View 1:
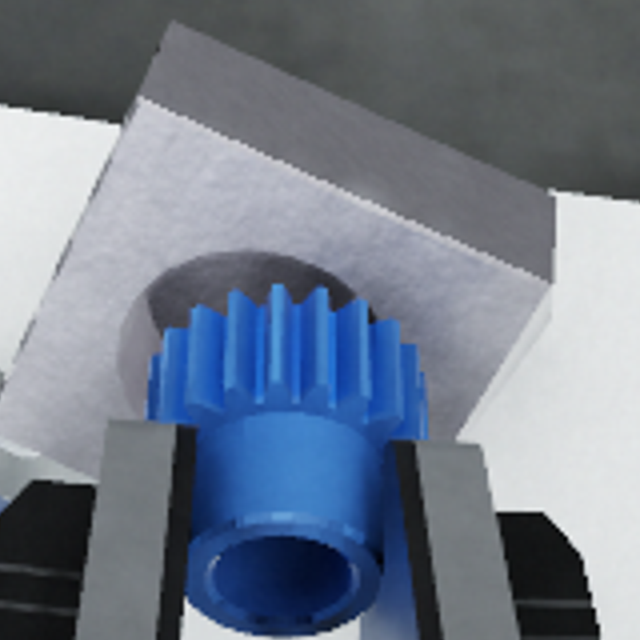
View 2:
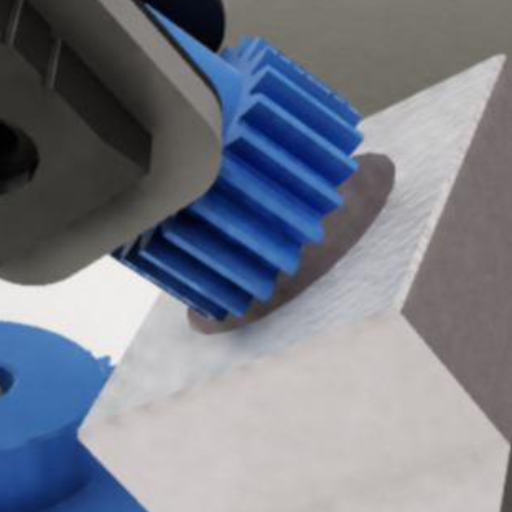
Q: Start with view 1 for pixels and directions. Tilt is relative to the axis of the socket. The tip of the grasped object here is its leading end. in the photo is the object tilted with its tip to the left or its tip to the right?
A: left

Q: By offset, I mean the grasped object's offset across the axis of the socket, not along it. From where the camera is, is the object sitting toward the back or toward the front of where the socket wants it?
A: front

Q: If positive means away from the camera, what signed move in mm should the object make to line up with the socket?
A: +2.5 mm

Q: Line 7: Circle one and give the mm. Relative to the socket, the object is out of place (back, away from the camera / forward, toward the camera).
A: Forward, toward the camera, 2.5 mm

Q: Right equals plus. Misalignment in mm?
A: 2.7 mm

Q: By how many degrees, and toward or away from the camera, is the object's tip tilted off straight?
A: 12 degrees, toward the camera.

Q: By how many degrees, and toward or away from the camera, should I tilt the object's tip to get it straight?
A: 12 degrees, away from the camera.

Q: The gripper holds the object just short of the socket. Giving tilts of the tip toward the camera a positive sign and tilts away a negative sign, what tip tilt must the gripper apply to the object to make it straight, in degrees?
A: -12°
